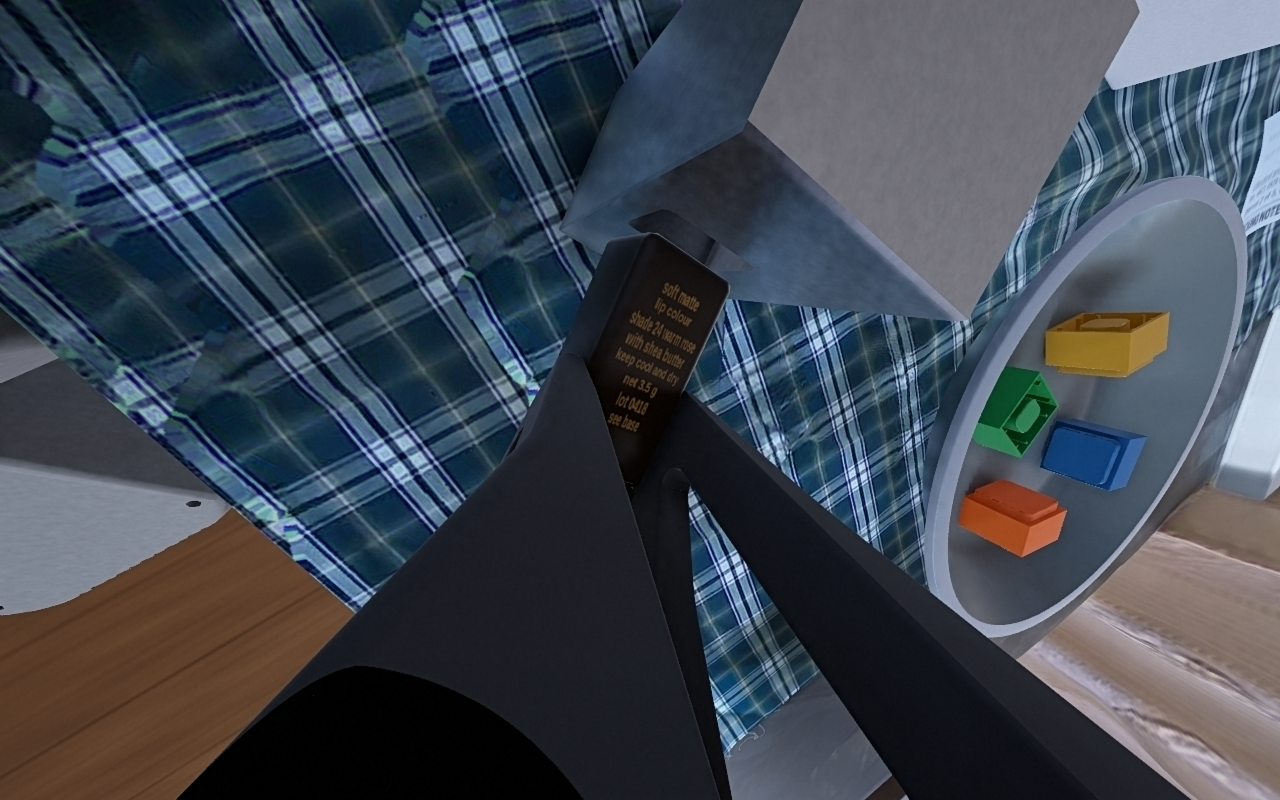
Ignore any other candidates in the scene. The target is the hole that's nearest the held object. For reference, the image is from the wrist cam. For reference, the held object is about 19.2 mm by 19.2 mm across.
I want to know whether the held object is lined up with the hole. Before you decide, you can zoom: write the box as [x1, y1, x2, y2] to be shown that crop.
[490, 130, 820, 460]
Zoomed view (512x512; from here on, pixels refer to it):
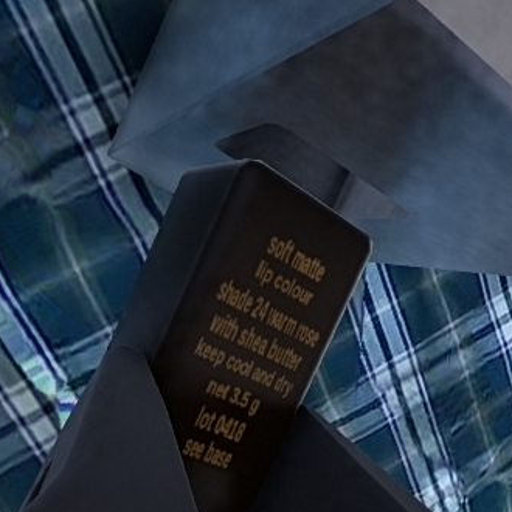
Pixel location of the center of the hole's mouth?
(307, 178)
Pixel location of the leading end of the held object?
(279, 199)
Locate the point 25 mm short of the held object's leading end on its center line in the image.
(193, 389)
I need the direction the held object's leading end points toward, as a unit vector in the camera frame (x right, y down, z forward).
[0.42, -0.91, -0.09]
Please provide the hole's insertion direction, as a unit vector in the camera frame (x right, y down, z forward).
[0.42, -0.90, -0.11]
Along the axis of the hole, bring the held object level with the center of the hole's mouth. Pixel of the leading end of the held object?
(292, 170)
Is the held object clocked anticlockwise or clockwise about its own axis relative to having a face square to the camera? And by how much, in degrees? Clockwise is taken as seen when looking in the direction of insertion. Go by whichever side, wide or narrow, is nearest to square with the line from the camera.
clockwise, 27°
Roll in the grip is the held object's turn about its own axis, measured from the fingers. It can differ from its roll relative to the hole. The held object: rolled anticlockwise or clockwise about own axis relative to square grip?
clockwise
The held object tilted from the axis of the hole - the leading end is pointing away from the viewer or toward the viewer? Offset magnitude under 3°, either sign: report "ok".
ok
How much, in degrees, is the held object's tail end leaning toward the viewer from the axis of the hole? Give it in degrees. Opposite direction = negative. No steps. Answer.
1
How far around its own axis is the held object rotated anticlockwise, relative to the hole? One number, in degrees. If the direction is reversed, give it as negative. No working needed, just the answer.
-5
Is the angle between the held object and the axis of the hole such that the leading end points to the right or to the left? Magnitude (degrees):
left, 1°
